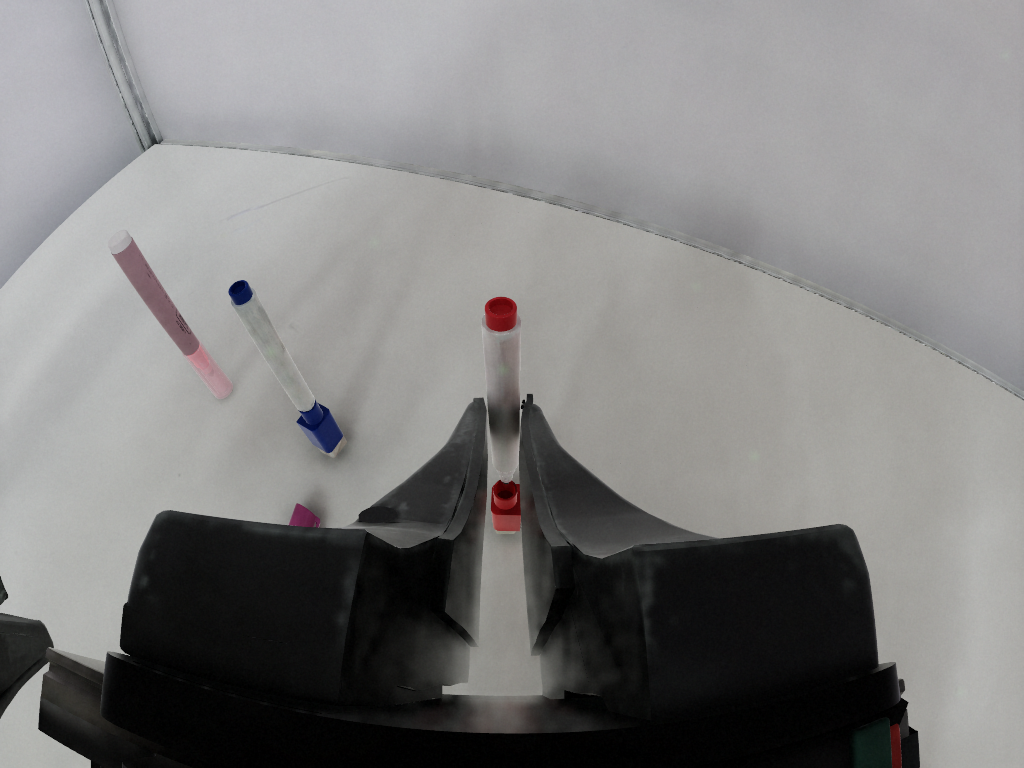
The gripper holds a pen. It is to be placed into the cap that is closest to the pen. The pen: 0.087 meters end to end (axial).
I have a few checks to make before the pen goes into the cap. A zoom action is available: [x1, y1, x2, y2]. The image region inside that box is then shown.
[460, 420, 560, 520]
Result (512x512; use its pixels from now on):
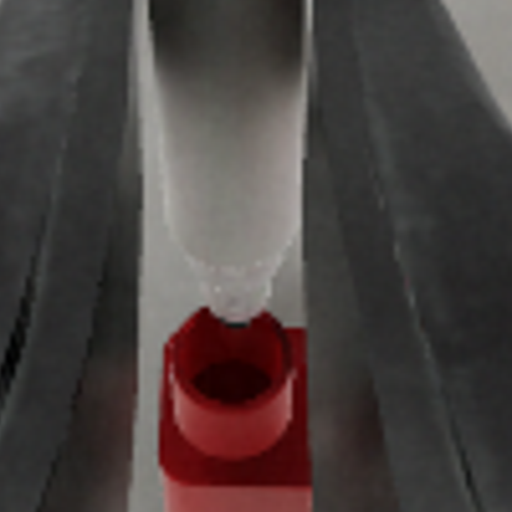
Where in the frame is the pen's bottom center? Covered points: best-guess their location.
[237, 316]
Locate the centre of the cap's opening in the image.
[231, 355]
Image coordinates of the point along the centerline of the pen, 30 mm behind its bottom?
[229, 97]
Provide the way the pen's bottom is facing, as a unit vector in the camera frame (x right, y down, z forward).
[0.01, 0.63, 0.78]
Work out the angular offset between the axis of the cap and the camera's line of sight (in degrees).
21°
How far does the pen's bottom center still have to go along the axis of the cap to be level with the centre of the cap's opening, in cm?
0.13 cm
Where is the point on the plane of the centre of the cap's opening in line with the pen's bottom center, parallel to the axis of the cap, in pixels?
[237, 323]
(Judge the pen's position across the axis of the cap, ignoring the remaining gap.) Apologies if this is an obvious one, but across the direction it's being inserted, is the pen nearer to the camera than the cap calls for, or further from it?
further
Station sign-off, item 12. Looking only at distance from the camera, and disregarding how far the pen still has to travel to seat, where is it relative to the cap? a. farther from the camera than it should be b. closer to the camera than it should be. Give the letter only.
a
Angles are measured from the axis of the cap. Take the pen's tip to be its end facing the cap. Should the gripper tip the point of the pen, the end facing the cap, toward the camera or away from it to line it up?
Away from it
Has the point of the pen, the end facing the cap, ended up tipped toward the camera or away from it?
Toward the camera
